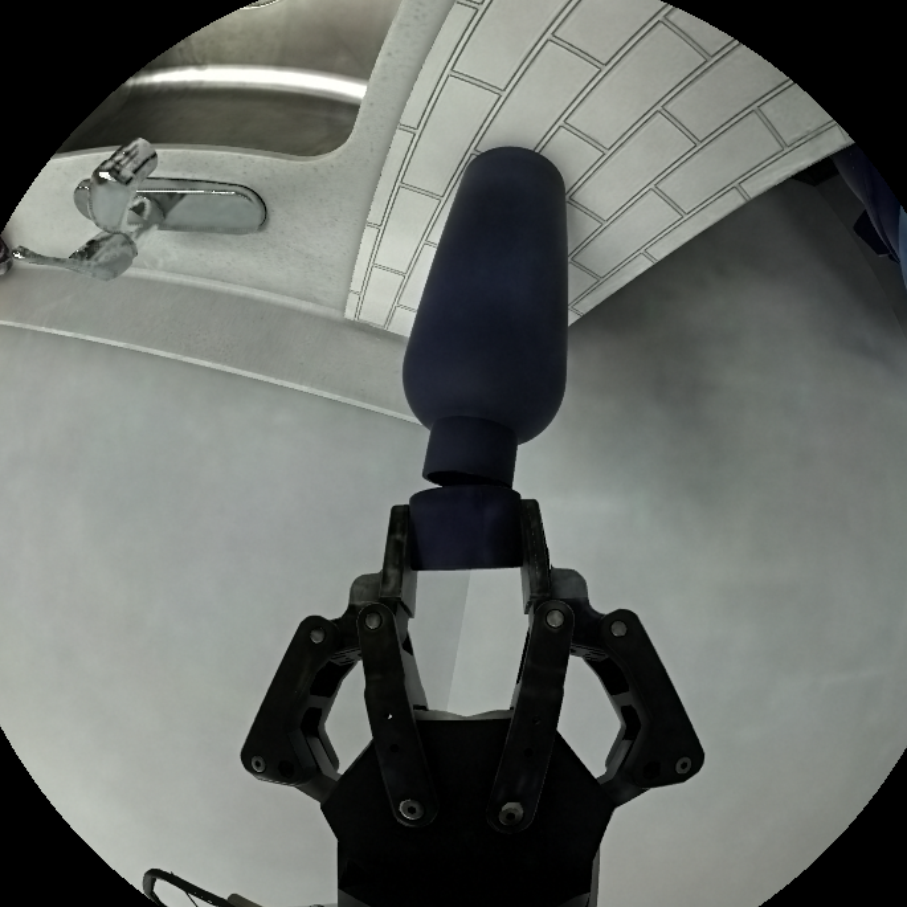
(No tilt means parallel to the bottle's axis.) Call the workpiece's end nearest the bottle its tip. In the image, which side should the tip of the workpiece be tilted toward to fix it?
Right
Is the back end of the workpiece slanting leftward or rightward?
It slants rightward.
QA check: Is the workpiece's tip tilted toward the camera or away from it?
The tip is tilted 2° away from the camera.
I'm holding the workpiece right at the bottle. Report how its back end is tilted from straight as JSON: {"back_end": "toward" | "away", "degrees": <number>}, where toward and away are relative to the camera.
{"back_end": "toward", "degrees": 2}
